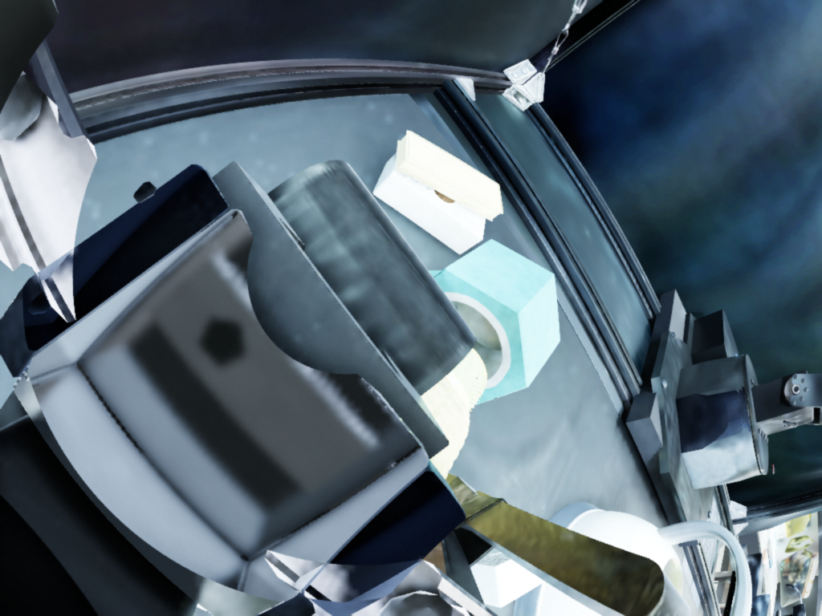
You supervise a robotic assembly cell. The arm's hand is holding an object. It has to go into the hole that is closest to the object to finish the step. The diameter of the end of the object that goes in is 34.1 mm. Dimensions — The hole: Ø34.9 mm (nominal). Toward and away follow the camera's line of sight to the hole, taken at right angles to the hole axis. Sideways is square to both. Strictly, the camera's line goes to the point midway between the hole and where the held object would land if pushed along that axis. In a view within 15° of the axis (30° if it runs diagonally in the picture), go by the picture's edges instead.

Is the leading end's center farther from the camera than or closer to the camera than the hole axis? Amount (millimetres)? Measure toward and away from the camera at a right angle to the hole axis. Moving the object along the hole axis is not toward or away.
Closer, 11.5 mm
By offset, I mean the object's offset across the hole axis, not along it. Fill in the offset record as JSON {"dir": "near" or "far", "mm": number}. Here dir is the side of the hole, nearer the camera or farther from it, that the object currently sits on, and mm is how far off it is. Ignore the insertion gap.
{"dir": "near", "mm": 11.5}
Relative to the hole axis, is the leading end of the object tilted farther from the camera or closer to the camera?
Farther
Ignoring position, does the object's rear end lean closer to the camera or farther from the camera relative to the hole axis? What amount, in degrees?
Closer, 4 degrees
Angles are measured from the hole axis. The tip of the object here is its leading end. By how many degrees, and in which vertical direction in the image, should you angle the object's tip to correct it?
3° down
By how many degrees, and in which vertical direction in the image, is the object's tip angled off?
3° up
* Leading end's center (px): (451, 367)
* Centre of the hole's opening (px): (460, 343)
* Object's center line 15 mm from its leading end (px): (426, 395)
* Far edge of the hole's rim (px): (438, 364)
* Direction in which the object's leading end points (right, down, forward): [0.54, -0.42, 0.73]
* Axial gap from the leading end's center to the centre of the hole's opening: 21.7 mm
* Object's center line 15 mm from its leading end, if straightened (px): (423, 394)
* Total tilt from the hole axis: 5 degrees
